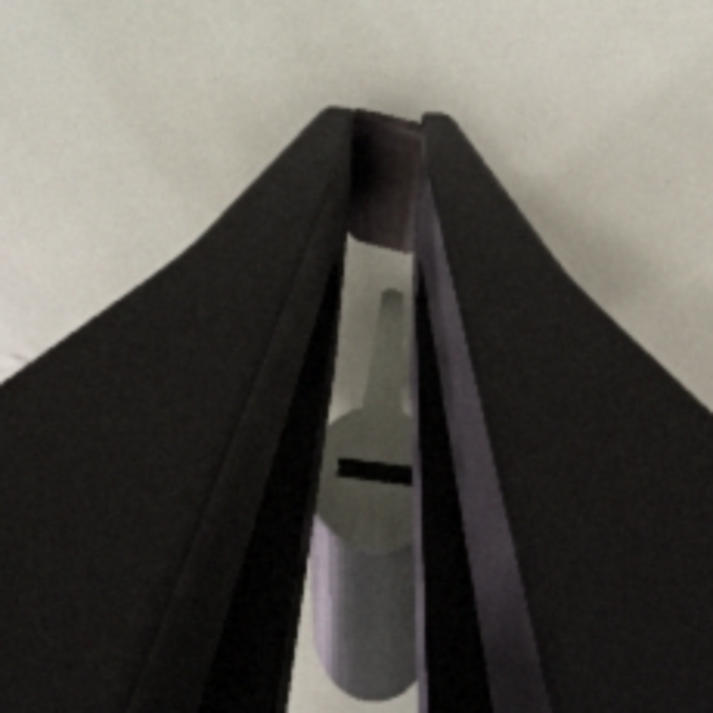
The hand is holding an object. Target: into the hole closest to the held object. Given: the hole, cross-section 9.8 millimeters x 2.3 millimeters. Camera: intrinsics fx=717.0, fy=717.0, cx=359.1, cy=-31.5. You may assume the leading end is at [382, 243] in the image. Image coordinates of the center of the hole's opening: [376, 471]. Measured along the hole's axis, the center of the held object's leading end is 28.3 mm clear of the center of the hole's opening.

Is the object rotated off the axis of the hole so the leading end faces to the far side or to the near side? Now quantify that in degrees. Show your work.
If it were straight, the object would be seen about 46° from end-on
It's seen about 38° from end-on
Its tail end leans 46 - 38 = 8° to the near side, so its leading end points to the far side
Final answer: 8° to the far side
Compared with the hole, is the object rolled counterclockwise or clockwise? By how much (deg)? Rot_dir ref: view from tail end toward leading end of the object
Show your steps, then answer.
Across its leading end, its midline runs from [349, 233] to [415, 253]
Matched to the hole, that would run from [348, 239] to [416, 246]
So it's rolled about 13° clockwise
Final answer: 13° clockwise
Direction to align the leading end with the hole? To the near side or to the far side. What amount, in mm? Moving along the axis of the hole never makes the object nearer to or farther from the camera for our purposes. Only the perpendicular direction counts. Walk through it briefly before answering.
Leading end at [382, 243], hole at [376, 471]
Gap along the axis ≈ 28.3 mm
Pushed straight in, it lands at [379, 401]
Its miss has a component of 70.6 px to the far side
Scale that way ≈ 7.57 px/mm
Offset = 70.6 / 7.57 = 9.3 mm
Final answer: 9.3 mm to the near side
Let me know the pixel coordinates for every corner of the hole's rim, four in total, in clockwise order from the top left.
[338, 457], [415, 467], [414, 486], [335, 476]
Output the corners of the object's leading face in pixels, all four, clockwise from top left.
[351, 229], [417, 248], [414, 257], [347, 238]
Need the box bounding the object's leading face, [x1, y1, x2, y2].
[347, 229, 417, 257]
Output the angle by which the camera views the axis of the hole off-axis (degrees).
32
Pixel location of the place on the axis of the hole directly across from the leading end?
[379, 306]
